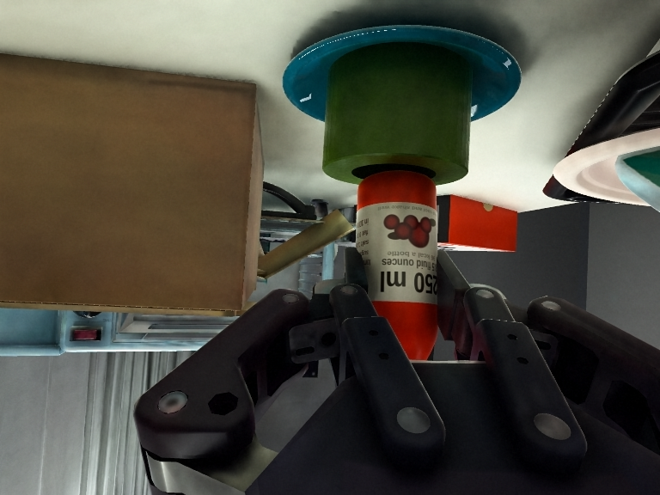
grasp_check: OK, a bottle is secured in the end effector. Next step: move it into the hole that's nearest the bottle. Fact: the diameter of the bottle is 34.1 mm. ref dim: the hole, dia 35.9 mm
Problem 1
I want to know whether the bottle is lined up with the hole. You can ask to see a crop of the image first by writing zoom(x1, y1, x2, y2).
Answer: zoom(200, 40, 500, 340)
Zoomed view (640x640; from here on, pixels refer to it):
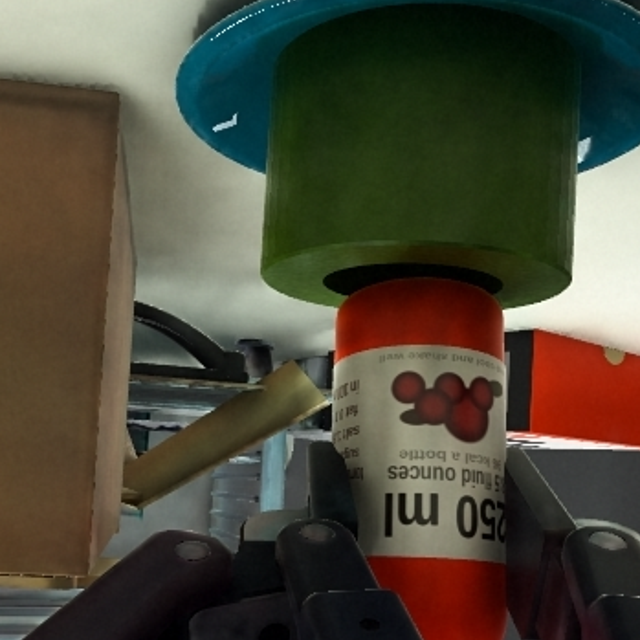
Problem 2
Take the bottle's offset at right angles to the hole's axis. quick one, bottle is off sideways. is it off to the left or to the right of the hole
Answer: to the right
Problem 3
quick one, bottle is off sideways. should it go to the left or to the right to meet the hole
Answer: to the left
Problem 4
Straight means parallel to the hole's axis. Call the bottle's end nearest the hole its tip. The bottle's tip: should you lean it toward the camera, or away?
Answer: toward
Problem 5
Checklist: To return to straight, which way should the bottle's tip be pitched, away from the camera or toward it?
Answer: The tip should be pitched 10° toward the camera.
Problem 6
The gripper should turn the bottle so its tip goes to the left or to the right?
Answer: So the tip goes to the right.
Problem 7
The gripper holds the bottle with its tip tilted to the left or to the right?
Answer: The tip is tilted to the left.
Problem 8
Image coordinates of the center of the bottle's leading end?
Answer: (418, 303)
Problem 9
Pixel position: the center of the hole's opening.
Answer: (411, 285)
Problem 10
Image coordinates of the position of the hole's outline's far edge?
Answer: (411, 303)
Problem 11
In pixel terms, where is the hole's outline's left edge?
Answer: (322, 283)
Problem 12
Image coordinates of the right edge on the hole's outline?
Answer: (503, 287)
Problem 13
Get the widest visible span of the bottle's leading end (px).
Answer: 157 px
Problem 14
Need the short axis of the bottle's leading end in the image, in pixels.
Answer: 57 px
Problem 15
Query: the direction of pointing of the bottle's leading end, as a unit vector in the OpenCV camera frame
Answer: [0.04, -0.98, 0.20]
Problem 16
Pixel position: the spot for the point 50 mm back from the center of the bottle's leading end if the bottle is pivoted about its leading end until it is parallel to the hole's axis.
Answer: (405, 547)
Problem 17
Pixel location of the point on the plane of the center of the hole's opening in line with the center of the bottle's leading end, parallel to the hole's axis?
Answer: (419, 289)
